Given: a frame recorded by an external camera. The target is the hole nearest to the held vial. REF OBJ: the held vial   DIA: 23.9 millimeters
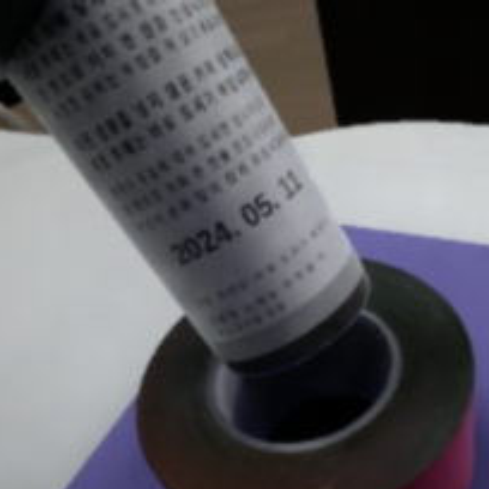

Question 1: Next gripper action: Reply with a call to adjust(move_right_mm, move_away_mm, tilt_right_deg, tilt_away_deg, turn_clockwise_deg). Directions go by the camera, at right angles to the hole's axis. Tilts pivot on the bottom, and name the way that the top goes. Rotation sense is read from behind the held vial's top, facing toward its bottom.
adjust(-1.6, -0.4, 15, -22, 0)

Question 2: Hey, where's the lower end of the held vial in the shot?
(301, 326)

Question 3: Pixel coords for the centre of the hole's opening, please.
(302, 367)

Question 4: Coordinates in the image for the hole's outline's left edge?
(215, 394)

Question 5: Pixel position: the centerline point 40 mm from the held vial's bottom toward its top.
(124, 55)

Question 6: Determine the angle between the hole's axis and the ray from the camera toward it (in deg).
42°

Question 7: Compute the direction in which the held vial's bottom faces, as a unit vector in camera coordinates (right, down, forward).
[0.46, 0.77, 0.45]

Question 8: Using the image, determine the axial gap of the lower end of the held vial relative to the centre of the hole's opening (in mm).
8 mm

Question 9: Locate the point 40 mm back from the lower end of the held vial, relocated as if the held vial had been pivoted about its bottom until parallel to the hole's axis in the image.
(216, 44)

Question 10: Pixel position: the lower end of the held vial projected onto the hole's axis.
(291, 331)

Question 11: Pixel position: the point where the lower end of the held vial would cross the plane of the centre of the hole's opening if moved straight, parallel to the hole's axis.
(312, 362)
